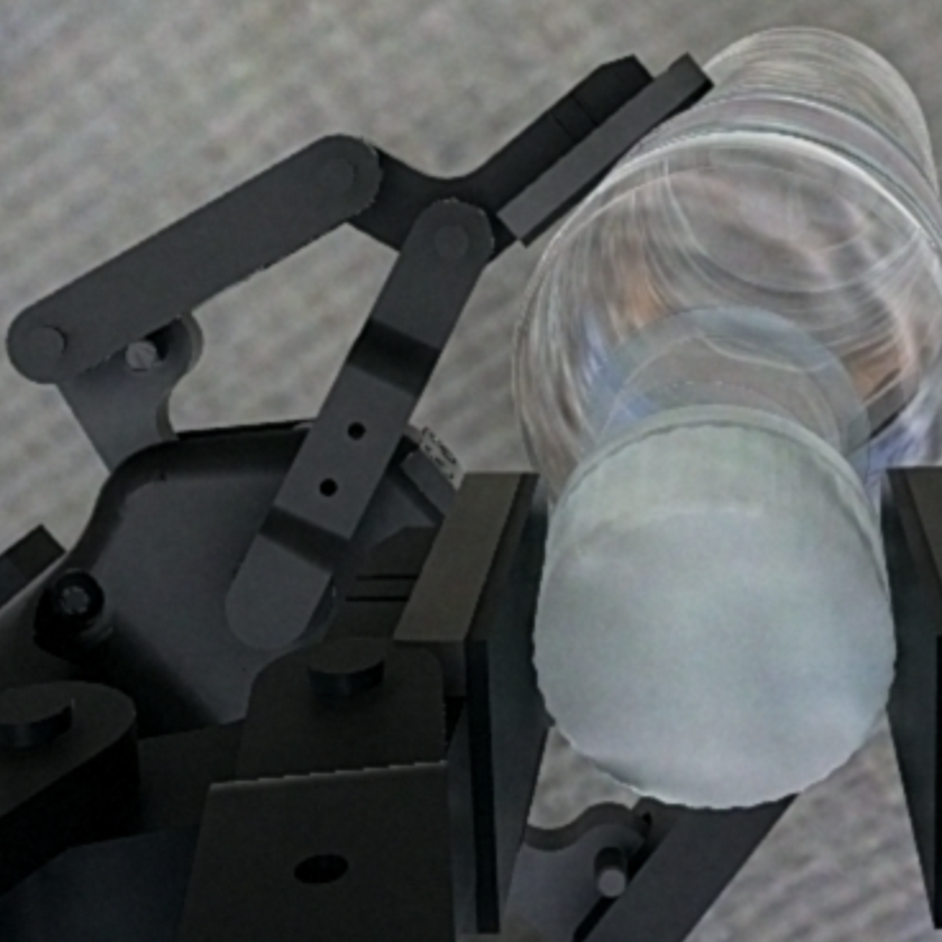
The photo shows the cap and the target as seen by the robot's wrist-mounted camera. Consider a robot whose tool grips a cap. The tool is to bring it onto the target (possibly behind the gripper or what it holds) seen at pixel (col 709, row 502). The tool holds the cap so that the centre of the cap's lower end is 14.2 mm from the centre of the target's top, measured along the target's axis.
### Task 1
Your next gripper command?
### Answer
Tilt the cap's tail end 6° left and 7° towards the camera, pivoting on its leading end. Move the cap 2 mm left. Then guide it straight on.
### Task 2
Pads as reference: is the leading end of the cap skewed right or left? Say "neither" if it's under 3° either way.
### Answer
neither
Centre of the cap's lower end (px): (714,559)
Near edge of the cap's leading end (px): (751,407)
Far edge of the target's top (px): (682,619)
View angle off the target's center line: 21°
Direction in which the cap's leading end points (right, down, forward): [0.03, -0.32, 0.95]
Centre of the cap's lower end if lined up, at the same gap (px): (695,558)
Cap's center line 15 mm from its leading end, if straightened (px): (699,630)
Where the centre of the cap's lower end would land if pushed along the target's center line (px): (726,502)
